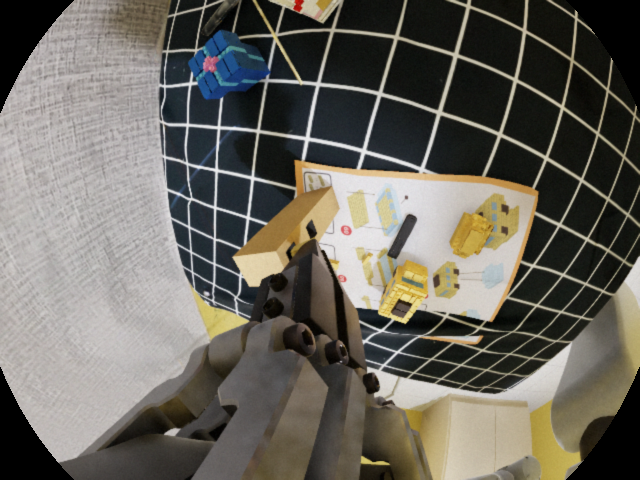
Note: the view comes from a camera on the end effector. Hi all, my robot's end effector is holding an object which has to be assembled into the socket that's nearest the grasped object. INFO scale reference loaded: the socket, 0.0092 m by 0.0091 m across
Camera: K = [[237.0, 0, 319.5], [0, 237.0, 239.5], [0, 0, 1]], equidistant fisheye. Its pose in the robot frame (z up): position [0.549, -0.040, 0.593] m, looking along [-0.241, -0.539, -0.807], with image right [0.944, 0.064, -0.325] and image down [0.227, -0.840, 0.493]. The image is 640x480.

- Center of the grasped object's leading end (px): (296, 256)
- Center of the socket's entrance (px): (293, 254)
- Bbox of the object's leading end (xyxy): [289, 245, 302, 267]
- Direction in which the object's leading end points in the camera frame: [-0.85, 0.36, 0.37]
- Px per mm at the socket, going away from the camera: 1.1
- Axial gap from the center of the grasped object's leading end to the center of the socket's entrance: 3.2 mm
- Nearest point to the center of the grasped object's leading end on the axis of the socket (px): (299, 254)
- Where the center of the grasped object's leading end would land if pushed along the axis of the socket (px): (290, 256)
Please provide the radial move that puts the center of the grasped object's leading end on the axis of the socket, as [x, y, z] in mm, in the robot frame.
[0.3, -0.8, -3.1]
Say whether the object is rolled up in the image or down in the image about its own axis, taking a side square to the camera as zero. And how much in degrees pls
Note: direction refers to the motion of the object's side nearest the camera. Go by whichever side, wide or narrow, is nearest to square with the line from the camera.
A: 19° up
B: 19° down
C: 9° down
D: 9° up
B
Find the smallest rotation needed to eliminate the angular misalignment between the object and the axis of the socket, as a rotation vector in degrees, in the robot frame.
[4, -8, -11]
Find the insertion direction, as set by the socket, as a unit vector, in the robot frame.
[-0.92, -0.40, 0.00]
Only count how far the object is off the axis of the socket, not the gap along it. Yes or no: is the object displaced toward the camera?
Yes
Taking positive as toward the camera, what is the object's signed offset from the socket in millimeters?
+3.1 mm
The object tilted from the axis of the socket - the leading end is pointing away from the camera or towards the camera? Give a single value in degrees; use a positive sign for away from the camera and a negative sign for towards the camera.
-3
